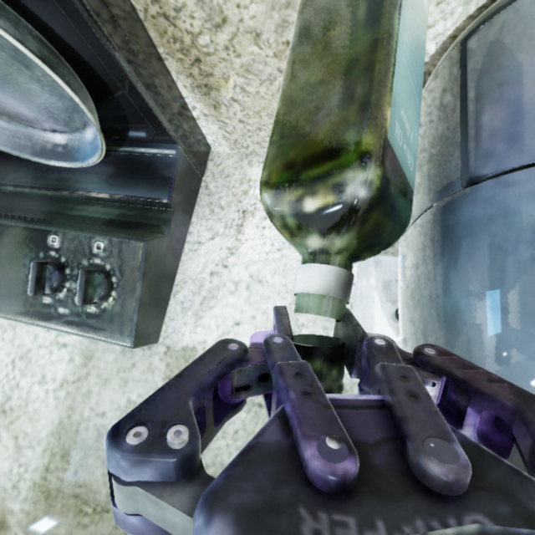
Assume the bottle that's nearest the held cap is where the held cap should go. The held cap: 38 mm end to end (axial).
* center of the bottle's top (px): (318, 318)
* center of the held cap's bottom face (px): (314, 339)
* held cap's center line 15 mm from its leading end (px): (313, 369)
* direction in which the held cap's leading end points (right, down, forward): [0.04, -1.00, 0.03]
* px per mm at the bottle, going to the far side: 0.2
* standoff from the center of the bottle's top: 12 mm
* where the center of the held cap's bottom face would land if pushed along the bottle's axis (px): (318, 317)

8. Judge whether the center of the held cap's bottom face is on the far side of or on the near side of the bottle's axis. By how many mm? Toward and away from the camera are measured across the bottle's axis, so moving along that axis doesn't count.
Can't tell exactly from this view: probably between 10 mm to the near side and 14 mm to the far side. A closer look or another angle would help.

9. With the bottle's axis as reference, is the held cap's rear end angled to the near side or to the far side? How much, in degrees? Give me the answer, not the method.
far side, 13°

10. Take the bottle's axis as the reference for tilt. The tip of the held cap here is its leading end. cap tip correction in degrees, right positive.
7
